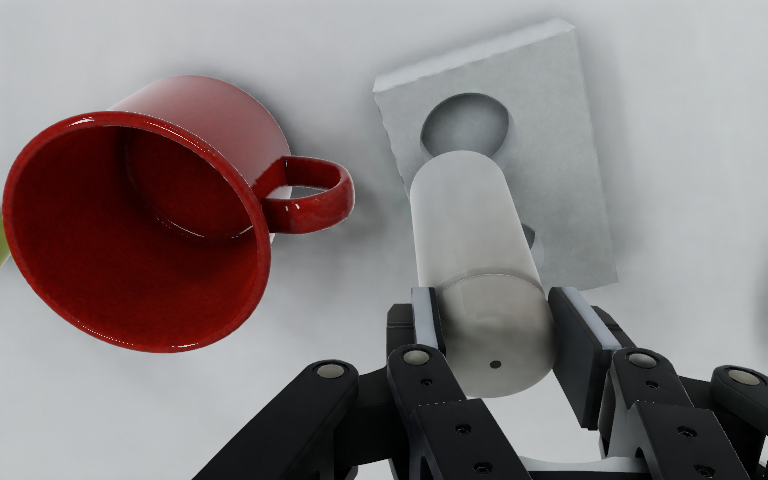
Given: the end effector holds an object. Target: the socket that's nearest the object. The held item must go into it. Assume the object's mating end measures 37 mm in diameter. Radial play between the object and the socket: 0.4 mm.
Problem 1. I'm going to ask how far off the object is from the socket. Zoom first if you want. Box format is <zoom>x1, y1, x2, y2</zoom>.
<zoom>290, 0, 690, 400</zoom>
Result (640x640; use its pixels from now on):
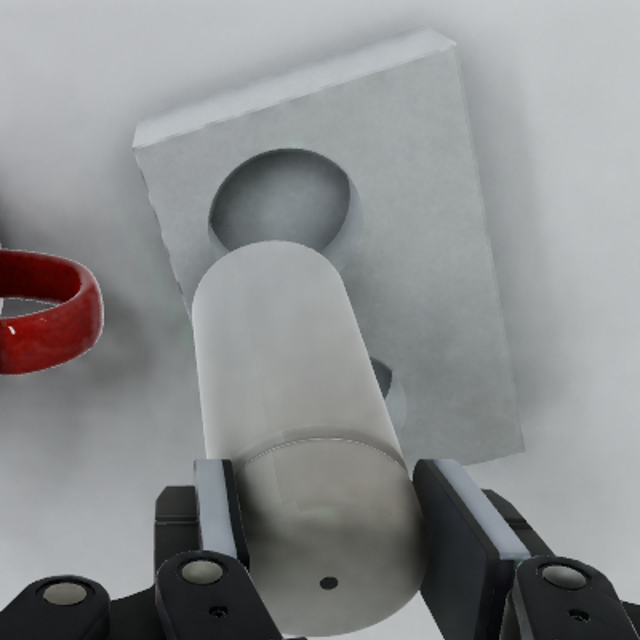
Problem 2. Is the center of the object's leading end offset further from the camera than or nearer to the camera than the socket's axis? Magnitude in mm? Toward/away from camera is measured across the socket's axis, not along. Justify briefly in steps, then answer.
Leading end at (267, 303), socket at (284, 224)
Gap along the axis ≈ 11.5 mm
Pushed straight in, it lands at (264, 285)
Its miss has a component of 53.7 px further from the camera
Scale that way ≈ 3.77 px/mm
Offset = 53.7 / 3.77 = 14.2 mm
Answer: Further, 14.2 mm
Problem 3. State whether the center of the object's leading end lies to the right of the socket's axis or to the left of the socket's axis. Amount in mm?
Left, 8.3 mm
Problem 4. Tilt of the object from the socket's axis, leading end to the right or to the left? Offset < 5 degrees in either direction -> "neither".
neither
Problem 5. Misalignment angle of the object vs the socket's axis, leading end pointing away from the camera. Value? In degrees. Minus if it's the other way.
-11
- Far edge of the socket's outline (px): (300, 294)
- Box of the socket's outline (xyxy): [208, 148, 362, 295]
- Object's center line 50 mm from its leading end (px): (297, 440)
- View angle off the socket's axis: 19 degrees
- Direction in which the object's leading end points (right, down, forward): [-0.02, -0.62, 0.78]
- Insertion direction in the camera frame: [0.04, -0.47, 0.88]
